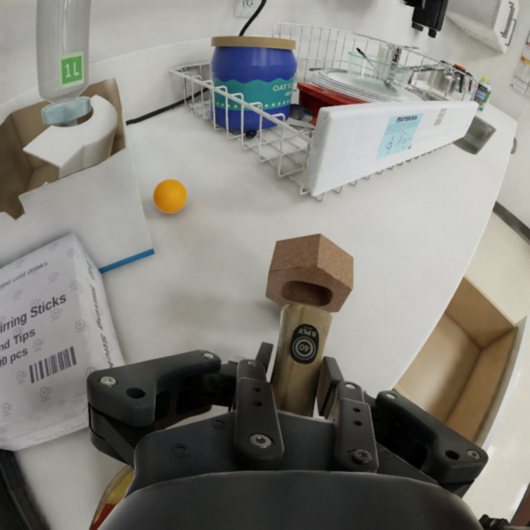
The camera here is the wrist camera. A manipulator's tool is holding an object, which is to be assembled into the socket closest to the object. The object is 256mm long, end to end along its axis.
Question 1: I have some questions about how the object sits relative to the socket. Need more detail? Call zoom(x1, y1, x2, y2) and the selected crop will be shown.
zoom(180, 260, 380, 460)
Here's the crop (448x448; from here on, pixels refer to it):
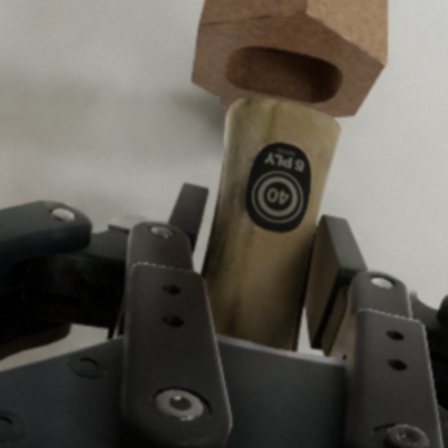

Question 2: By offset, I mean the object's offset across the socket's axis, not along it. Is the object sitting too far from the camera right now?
Yes

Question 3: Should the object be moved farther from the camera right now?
No

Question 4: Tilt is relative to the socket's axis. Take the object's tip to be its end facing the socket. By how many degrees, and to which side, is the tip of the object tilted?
2.4° to the right

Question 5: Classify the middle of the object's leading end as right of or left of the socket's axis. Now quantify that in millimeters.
2.3 mm right

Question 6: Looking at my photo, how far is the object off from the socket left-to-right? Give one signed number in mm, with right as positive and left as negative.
+2.3 mm

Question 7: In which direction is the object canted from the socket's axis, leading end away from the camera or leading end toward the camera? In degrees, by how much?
7.8° away

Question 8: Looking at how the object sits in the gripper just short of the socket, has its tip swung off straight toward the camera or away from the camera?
Its tip has swung 7.8° away from the camera.

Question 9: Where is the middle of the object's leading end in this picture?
(284, 123)

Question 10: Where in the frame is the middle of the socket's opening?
(283, 75)

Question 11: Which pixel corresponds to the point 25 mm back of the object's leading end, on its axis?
(269, 195)

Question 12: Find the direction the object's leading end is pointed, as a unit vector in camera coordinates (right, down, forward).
[0.25, -0.67, 0.69]

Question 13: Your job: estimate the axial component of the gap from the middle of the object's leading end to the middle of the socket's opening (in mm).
13.5

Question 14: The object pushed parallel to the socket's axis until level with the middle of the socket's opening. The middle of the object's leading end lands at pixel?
(289, 84)
